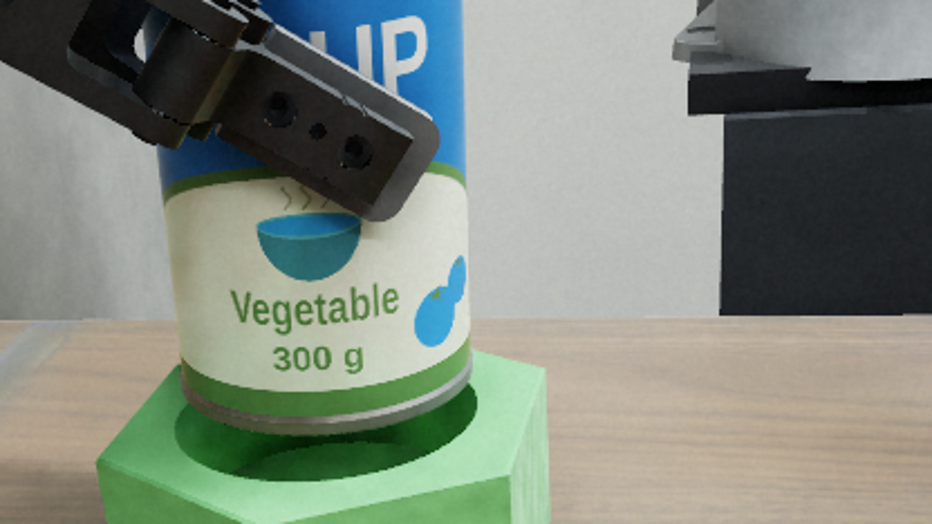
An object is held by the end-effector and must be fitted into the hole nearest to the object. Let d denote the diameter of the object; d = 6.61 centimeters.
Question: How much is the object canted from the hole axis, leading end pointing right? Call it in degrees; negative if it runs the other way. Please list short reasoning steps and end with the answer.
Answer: Leading end at [325, 372]
50 mm back along its center line: [311, 156]
If it were straight, that would be at [303, 156]
The difference has a component of 7.9 px right
At about 4.73 px/mm, that's 7.9 / 4.73 = 1.7 mm
Its rear end leans asin(1.7 / 50) = 2° that way, so its leading end points left
Final answer: -2
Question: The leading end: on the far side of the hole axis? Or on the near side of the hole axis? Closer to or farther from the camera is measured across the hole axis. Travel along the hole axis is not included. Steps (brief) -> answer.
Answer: Leading end at [325, 372], hole at [324, 411]
Gap along the axis ≈ 3.7 mm
Pushed straight in, it lands at [327, 387]
Its miss has a component of 23.8 px to the far side
Scale that way ≈ 1.81 px/mm
Offset = 23.8 / 1.81 = 13.1 mm
Final answer: Far side
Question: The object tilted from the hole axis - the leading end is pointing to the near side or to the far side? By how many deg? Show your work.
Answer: Leading end at [325, 372]
50 mm back along its center line: [311, 156]
If it were straight, that would be at [303, 156]
The difference has a component of 0.3 px to the near side
At about 1.24 px/mm, that's 0.3 / 1.24 = 0.2 mm
Its rear end leans asin(0.2 / 50) = 0° that way
Final answer: 0 degrees
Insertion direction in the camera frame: [0.13, 0.88, 0.45]
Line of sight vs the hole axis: 66 degrees
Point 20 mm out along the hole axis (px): [315, 327]
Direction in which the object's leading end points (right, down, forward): [0.09, 0.89, 0.46]
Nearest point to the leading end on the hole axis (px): [322, 396]
